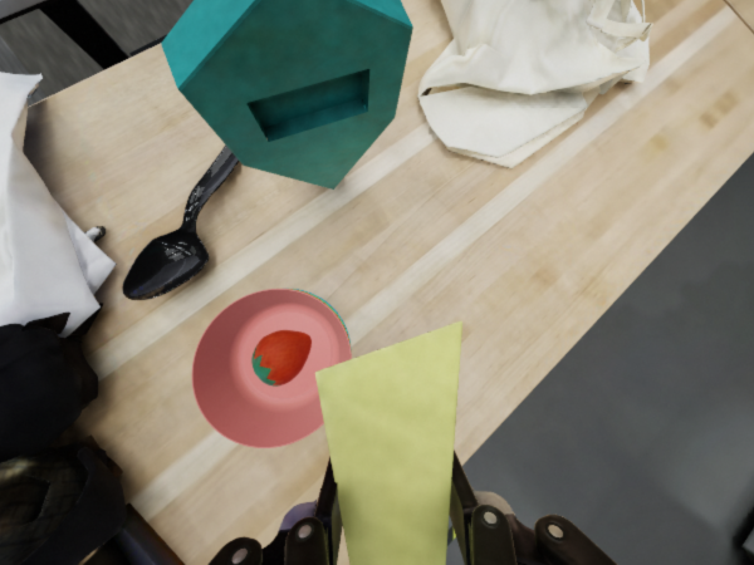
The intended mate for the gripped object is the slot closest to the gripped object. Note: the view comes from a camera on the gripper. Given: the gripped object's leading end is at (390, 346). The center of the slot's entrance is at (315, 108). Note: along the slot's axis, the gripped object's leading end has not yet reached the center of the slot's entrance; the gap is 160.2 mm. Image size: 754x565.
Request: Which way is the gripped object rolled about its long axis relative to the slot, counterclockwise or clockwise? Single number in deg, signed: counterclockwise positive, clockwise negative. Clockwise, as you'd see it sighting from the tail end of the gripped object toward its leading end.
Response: 2
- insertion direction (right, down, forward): [-0.39, -0.92, 0.09]
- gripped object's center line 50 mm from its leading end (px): (423, 448)
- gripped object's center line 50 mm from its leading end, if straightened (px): (426, 434)
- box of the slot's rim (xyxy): [246, 68, 370, 142]
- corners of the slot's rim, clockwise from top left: (246, 103), (370, 68), (367, 111), (268, 142)
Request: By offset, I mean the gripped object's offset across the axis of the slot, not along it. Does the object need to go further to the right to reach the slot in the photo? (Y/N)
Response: Y
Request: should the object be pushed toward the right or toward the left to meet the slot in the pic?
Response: toward the right
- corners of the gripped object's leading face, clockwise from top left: (314, 372), (462, 320), (447, 327), (330, 368)
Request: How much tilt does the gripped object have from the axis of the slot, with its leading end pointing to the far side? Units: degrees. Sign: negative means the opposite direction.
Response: 14
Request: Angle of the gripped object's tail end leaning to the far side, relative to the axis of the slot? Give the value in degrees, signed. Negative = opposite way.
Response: -14
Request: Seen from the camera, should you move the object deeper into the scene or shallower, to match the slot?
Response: Deeper
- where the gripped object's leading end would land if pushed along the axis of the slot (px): (287, 96)
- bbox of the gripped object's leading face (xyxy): [314, 320, 462, 372]
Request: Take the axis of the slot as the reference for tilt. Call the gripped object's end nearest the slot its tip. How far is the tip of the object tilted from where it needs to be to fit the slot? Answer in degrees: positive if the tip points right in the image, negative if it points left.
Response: +4°
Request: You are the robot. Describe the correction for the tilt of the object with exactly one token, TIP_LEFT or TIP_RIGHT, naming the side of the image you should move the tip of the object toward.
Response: TIP_LEFT
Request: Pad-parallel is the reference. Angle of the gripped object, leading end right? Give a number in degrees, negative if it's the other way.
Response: -15
